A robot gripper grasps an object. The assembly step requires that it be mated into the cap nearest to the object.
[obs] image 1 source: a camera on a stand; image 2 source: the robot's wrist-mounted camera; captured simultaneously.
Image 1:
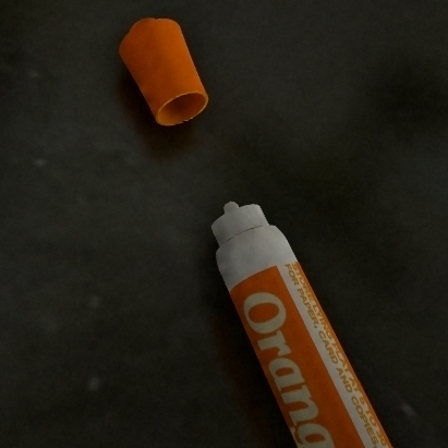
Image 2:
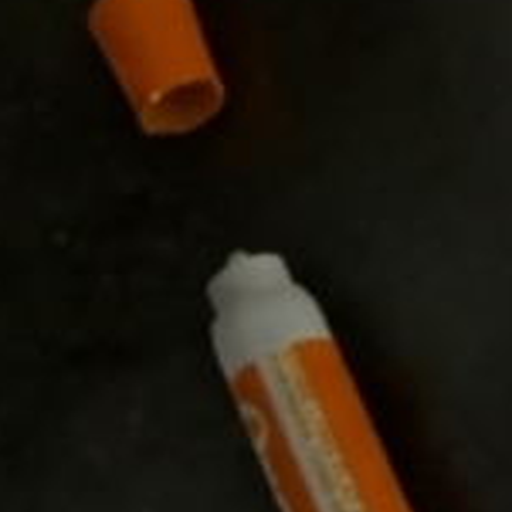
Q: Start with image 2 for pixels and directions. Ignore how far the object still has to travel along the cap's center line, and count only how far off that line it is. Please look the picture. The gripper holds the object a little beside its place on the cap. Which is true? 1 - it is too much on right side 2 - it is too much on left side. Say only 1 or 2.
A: 2
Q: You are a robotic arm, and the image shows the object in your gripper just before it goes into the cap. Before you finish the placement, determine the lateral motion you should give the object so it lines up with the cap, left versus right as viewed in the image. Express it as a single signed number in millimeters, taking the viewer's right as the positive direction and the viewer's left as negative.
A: +1.6 mm
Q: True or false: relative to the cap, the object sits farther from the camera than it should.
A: False
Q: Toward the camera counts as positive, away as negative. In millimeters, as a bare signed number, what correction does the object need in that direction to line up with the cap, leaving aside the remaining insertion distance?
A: -1.9
